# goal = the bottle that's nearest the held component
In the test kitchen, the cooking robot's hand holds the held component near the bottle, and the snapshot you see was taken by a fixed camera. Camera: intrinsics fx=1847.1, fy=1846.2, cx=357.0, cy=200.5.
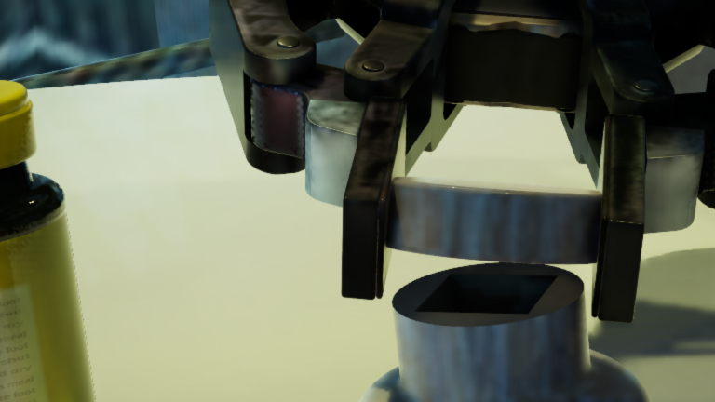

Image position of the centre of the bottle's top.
[487, 292]
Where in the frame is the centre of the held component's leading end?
[493, 252]
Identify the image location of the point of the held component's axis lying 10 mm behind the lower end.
[497, 197]
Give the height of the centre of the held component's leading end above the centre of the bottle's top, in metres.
0.0075
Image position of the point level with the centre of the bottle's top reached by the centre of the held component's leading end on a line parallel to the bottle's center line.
[496, 292]
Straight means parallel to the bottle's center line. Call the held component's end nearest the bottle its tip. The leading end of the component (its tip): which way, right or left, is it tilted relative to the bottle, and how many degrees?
Left, 9°
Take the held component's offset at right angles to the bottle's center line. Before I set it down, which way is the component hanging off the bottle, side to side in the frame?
Right
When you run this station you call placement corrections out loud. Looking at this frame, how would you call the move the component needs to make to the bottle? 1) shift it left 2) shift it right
1
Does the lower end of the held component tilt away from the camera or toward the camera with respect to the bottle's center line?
Toward
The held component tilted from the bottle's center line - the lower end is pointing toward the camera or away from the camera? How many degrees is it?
13° toward
